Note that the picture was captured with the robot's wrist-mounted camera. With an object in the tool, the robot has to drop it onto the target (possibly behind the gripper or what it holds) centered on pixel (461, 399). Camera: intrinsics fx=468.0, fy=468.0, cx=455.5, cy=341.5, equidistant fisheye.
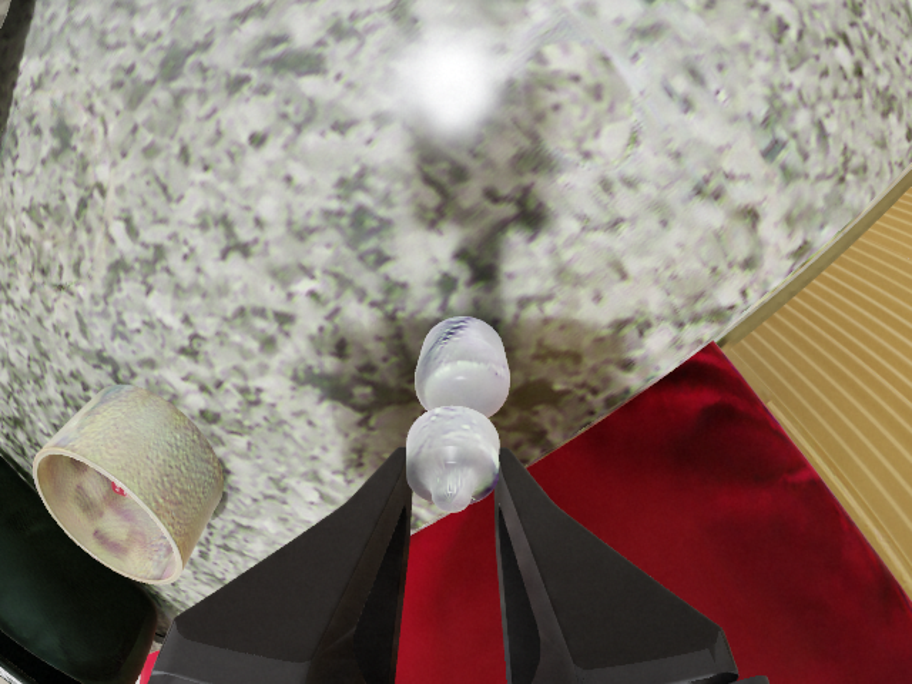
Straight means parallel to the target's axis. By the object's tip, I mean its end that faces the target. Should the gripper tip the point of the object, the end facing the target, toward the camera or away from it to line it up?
Away from it
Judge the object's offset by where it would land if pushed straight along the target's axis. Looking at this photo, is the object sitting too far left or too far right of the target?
It's sitting too far left.
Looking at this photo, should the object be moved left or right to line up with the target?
It should be moved right.
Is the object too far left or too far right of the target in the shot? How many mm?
Left, 2.0 mm
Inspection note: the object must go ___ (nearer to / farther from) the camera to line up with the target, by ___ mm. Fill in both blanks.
Farther from, 2.0 mm
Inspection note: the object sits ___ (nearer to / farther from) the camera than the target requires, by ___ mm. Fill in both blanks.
Nearer to, 2.0 mm
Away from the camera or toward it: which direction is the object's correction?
Away from the camera.
